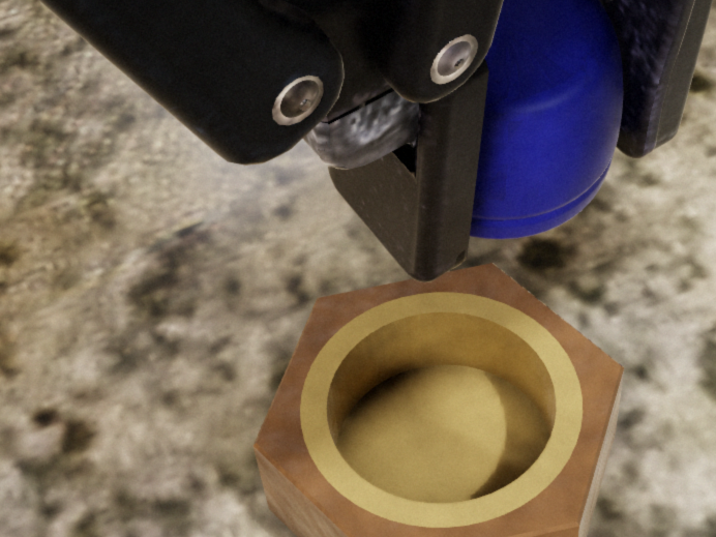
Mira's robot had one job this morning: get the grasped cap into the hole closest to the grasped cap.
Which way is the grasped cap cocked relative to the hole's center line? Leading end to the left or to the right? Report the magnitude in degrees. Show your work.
Leading end at x=495, y=153
20 mm back along its center line: x=504, y=45
If it were straight, that would be at x=495, y=37
The difference has a component of 8.3 px to the right
At about 8.29 px/mm, that's 8.3 / 8.29 = 1.0 mm
Its top leans asin(1.0 / 20) = 3° that way, so its leading end points to the left
=> left, 3°

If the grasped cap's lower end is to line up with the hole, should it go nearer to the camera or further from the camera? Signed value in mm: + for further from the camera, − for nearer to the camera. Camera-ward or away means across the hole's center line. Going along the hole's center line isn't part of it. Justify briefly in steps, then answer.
Leading end at x=495, y=153, hole at x=441, y=403
Gap along the axis ≈ 30.8 mm
Pushed straight in, it lands at x=494, y=297
Its miss has a component of 105.7 px further from the camera
Scale that way ≈ 5.54 px/mm
Offset = 105.7 / 5.54 = 19.1 mm
=> -19.1

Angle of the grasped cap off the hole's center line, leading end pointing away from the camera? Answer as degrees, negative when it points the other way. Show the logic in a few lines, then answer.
If it were straight, the grasped cap would be seen about 43° from end-on
It's seen about 40° from end-on
Its top leans 43 - 40 = 3° nearer to the camera, so its leading end points further from the camera
=> 3

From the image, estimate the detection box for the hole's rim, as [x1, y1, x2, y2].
[327, 312, 556, 503]

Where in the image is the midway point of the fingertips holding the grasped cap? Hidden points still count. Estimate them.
x=504, y=157

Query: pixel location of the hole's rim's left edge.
x=326, y=405

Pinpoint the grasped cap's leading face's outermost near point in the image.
x=497, y=245

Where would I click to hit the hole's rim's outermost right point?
x=556, y=401

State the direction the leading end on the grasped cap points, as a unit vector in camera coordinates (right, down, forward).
[-0.04, 0.49, 0.87]

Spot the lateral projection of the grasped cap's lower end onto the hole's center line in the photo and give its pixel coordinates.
x=434, y=266
